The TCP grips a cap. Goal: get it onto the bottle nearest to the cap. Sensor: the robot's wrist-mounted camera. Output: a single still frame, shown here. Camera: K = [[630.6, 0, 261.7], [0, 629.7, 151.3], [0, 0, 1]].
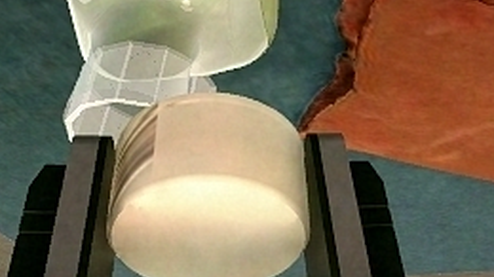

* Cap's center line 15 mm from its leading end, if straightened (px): [200, 226]
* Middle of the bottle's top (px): [137, 141]
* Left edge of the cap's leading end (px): [116, 148]
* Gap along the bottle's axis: 10 mm
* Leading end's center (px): [211, 160]
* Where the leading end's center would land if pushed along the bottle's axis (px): [217, 121]

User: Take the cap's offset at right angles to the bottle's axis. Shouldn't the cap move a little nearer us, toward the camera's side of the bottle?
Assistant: No
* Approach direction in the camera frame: [0.10, -0.84, 0.53]

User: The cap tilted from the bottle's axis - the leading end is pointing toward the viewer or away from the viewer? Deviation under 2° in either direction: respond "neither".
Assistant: Away

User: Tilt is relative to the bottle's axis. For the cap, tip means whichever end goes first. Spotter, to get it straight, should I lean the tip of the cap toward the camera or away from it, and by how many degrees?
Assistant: Toward the camera, 11°
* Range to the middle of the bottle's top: 14.9 cm
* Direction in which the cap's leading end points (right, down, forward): [-0.04, -0.75, 0.66]

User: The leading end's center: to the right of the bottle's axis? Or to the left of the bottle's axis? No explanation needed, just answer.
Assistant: Right

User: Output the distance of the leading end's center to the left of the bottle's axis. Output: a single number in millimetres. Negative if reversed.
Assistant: -16

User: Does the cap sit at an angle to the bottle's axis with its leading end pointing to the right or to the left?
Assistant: Left

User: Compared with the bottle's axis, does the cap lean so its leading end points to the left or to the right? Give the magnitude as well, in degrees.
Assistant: 5° left
